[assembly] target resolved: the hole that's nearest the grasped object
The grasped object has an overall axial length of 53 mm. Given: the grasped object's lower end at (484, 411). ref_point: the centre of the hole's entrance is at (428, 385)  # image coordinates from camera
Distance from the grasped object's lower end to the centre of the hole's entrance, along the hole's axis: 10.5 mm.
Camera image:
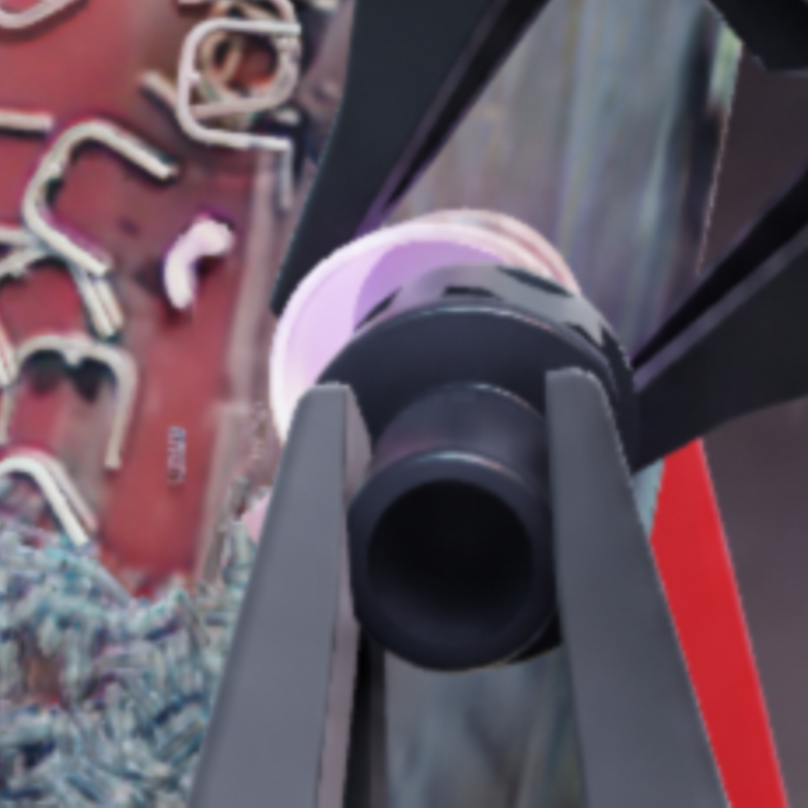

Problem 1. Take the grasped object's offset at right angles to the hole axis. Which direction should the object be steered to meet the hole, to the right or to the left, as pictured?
It should be steered to the left.

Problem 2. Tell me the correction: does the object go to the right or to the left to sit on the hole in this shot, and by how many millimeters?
To the left, 5.8 millimeters

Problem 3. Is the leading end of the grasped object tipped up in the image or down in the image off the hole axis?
up

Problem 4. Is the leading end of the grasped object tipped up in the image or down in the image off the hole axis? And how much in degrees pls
up, 3°

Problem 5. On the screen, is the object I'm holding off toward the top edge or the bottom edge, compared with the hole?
bottom

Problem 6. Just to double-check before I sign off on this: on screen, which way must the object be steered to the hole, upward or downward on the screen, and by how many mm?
Upward, 1.1 mm

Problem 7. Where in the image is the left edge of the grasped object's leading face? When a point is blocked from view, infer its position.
(332, 409)

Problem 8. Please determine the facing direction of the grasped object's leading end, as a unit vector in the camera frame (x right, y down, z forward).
[0.11, -0.02, 0.99]

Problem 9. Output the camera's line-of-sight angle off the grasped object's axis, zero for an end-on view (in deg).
10°
